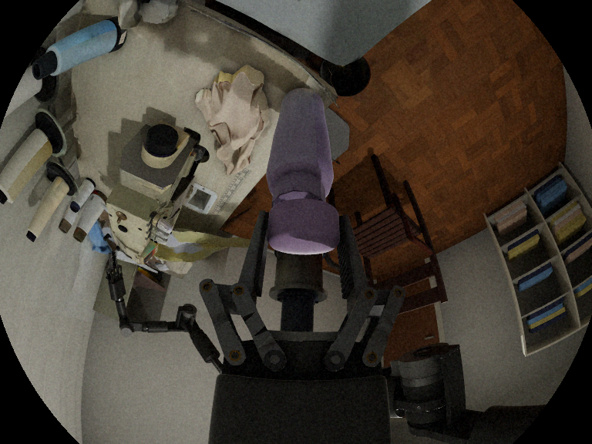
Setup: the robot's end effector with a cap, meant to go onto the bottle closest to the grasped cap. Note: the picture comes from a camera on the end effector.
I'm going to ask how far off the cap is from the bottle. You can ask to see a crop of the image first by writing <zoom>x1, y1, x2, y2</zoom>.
<zoom>250, 140, 380, 270</zoom>
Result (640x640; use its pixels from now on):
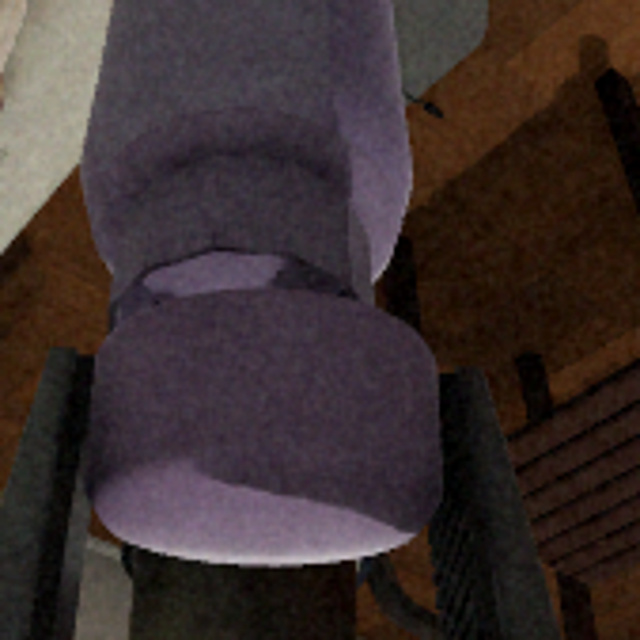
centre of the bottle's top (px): (239, 341)
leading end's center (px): (265, 367)
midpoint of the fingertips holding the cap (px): (264, 387)
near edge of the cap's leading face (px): (270, 284)
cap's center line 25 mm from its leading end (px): (263, 515)
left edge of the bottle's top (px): (105, 337)
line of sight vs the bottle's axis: 50 degrees
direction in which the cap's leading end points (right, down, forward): [0.03, -0.92, 0.38]
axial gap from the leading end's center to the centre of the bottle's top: 16 mm
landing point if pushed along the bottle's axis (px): (266, 295)

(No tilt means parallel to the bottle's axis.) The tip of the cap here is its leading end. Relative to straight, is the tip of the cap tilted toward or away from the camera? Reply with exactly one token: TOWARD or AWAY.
TOWARD

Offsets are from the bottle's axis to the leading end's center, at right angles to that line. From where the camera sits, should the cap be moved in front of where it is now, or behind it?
behind

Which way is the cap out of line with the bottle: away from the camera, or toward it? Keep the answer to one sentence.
It is out of line toward the camera.
